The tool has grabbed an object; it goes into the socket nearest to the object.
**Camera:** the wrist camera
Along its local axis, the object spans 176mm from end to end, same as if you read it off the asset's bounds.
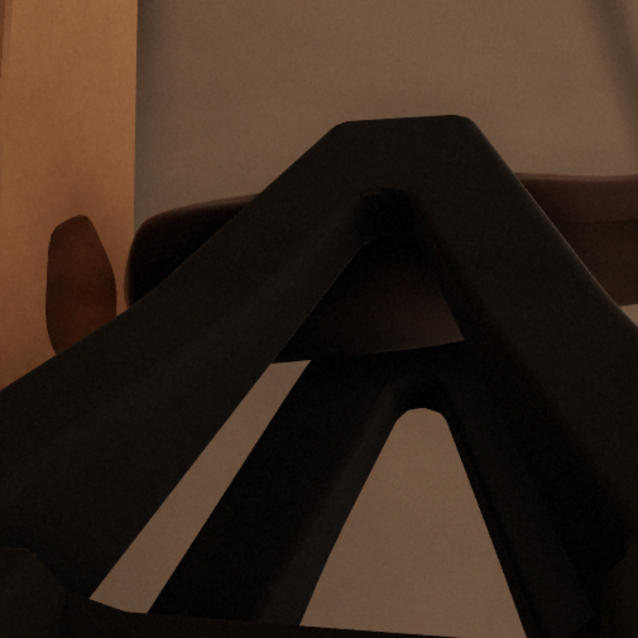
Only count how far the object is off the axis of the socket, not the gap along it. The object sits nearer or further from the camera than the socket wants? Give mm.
Nearer, 2.2 mm.

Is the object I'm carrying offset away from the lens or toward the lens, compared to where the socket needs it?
It's offset toward the lens.
